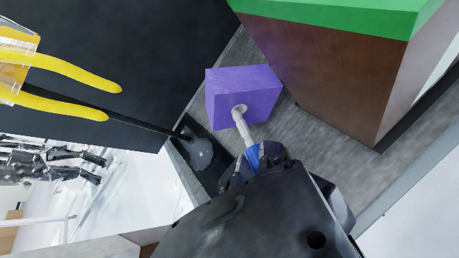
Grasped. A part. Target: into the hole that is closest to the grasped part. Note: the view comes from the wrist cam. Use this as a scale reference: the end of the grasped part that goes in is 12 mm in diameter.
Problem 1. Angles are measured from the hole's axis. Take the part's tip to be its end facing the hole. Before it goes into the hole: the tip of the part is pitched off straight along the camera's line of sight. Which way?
Toward the lens

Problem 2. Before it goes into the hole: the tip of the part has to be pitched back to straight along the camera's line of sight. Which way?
Away from the lens

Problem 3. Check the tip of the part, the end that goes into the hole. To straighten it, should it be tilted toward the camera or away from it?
Away from it

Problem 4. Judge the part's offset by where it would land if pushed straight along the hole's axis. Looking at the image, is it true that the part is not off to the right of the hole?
Yes

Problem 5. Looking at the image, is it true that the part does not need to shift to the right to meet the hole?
No

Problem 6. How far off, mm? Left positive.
5.8 mm

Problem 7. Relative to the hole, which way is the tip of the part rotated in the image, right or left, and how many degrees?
Left, 3 degrees

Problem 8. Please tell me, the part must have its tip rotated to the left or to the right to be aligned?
To the right.

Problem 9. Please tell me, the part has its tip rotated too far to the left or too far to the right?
Too far to the left.
